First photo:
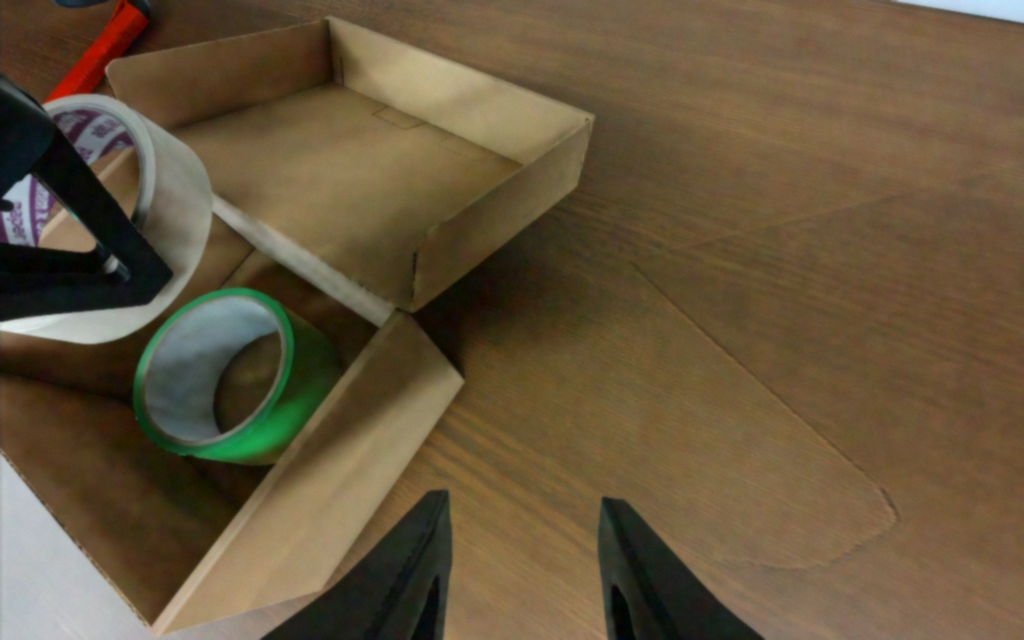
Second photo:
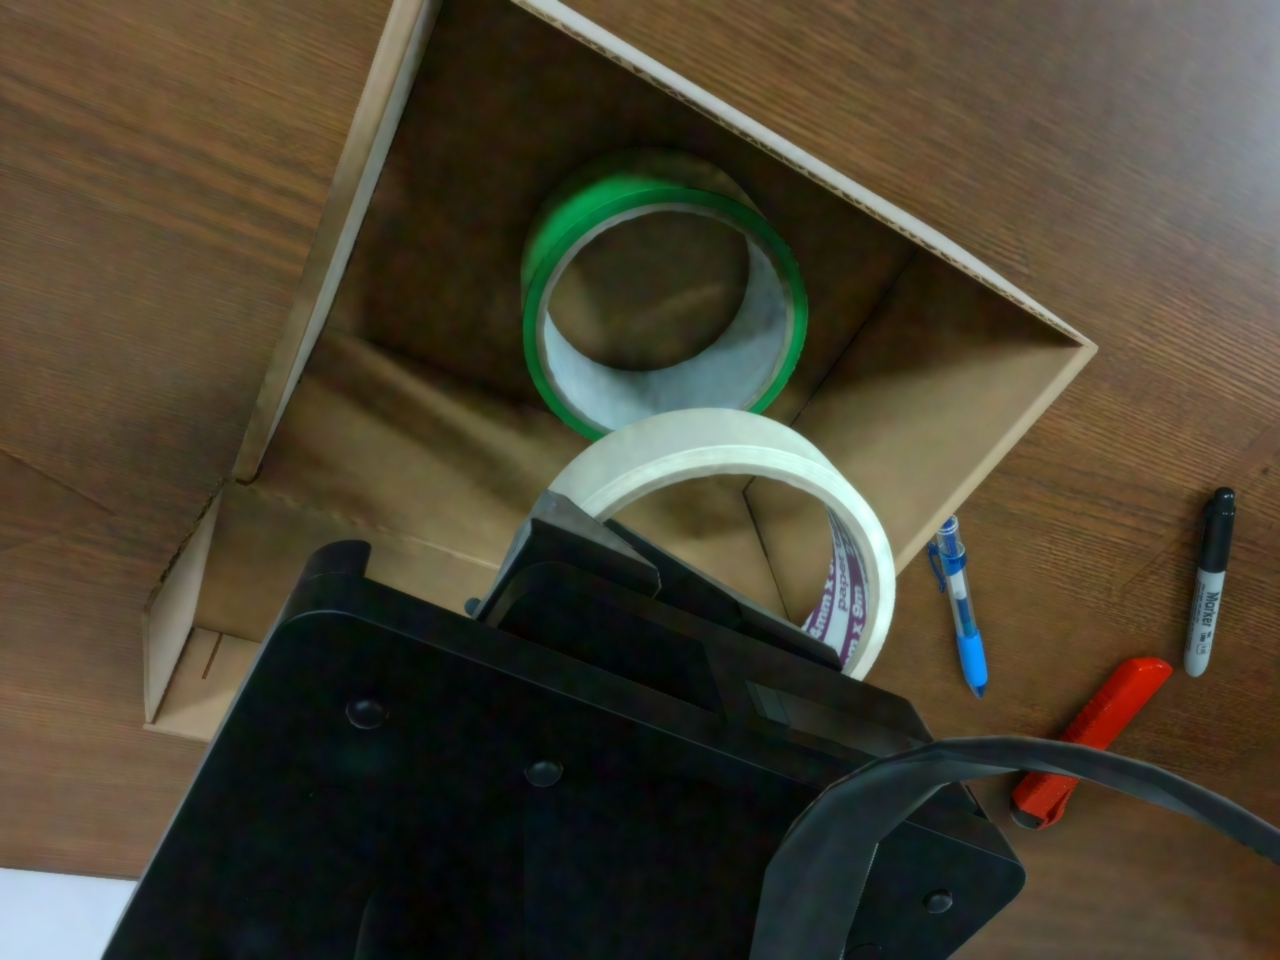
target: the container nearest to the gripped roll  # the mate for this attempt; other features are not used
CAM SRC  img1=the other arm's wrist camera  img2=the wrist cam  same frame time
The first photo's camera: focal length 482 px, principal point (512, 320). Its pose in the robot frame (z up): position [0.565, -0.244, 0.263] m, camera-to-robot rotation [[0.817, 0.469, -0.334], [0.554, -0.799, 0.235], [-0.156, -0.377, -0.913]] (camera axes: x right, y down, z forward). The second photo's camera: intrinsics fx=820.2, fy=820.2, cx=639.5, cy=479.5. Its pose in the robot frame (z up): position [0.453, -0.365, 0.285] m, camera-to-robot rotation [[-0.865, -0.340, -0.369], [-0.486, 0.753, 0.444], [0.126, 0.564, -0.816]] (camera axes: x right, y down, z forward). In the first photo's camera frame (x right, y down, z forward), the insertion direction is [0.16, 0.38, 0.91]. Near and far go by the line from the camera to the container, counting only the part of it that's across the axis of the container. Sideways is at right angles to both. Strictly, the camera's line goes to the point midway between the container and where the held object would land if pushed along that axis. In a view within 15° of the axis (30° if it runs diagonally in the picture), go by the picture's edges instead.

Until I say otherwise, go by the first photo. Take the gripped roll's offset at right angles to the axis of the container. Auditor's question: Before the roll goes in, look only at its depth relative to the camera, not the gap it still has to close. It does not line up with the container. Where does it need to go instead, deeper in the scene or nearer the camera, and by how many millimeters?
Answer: Nearer the camera, 12.6 mm
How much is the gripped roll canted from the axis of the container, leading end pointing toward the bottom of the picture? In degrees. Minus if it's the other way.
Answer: -10
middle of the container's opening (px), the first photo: (141, 331)
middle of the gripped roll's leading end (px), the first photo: (115, 233)
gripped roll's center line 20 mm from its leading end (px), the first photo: (60, 211)
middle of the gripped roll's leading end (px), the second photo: (691, 569)
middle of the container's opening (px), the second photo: (675, 413)
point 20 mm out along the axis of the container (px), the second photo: (688, 454)
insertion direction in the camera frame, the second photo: [-0.13, -0.56, 0.82]
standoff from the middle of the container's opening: 25.1 mm
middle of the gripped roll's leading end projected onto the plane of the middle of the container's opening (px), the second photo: (675, 512)
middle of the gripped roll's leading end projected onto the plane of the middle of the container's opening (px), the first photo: (166, 263)
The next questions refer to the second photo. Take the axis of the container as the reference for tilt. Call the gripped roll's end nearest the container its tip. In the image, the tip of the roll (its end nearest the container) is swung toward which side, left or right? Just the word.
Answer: left
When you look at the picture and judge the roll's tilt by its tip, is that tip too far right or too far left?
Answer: The tip is too far left.
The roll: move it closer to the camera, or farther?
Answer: Closer
